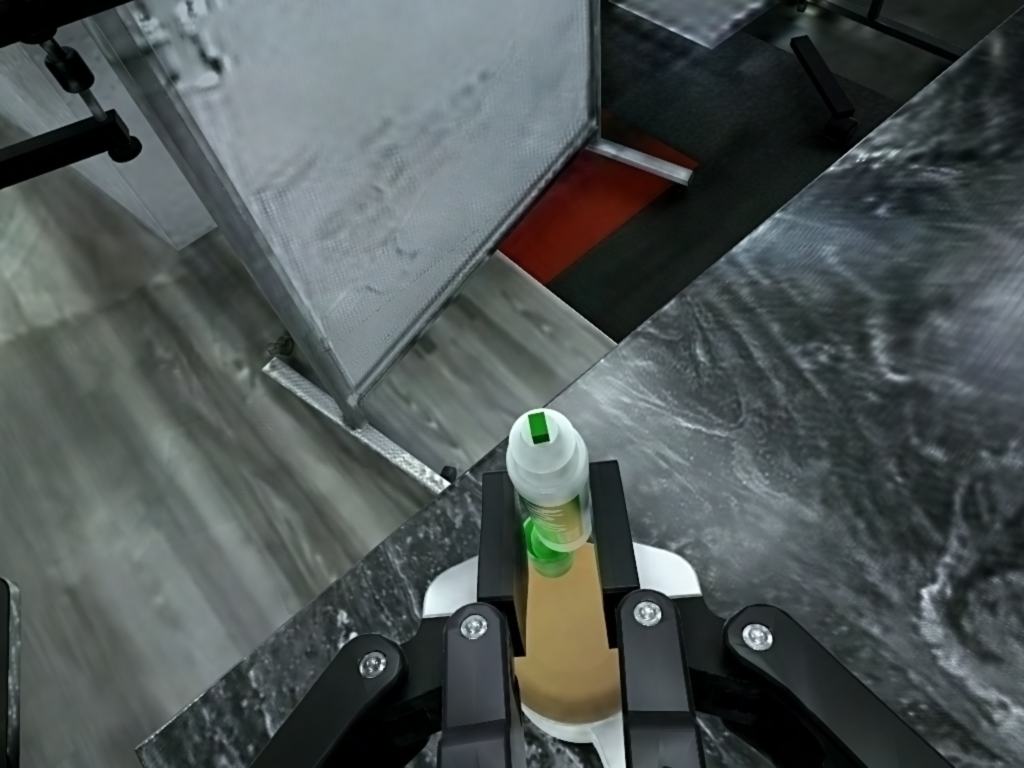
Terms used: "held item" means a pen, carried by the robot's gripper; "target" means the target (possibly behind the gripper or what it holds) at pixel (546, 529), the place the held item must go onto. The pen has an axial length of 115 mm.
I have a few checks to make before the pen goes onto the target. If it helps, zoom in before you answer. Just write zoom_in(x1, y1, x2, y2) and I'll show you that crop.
zoom_in(490, 450, 600, 560)
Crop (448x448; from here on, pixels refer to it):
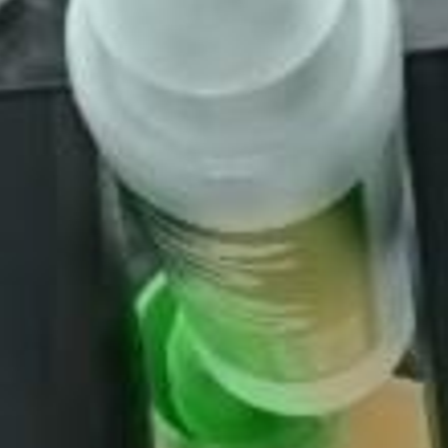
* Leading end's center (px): [300, 297]
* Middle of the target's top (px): [229, 325]
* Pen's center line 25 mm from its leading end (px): [286, 246]
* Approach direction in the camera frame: [0.12, 0.52, 0.84]
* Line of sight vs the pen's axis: 8.4°
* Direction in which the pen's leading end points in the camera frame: [0.11, 0.33, 0.94]
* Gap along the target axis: 3.5 mm
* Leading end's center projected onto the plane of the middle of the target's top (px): [302, 312]
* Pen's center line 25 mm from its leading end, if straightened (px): [280, 173]

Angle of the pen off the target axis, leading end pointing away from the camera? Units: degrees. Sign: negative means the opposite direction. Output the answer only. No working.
12.1
